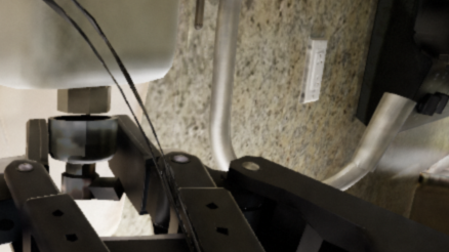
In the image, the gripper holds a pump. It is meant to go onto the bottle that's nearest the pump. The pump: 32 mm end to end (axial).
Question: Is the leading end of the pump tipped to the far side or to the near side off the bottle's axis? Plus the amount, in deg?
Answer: Far side, 1.6°

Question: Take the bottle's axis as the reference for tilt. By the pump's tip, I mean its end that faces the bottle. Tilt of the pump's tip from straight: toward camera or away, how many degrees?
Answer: Away, 1.6°

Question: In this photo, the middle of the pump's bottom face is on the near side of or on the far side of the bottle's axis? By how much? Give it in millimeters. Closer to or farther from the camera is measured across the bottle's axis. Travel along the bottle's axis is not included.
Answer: Can't tell exactly from this view: somewhere between 5.0 mm to the near side and 7.0 mm to the far side. I'd look again from closer, or from another side.

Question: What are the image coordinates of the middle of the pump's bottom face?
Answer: (82, 116)

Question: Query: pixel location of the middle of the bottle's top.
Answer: (83, 110)

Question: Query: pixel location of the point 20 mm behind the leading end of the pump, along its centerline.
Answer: (80, 169)

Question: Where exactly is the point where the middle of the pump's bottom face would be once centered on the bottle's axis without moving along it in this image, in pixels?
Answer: (83, 115)

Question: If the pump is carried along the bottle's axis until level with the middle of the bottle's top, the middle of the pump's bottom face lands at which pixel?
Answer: (82, 111)

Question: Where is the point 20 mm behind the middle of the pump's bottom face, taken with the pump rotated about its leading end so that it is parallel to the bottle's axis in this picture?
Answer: (80, 168)
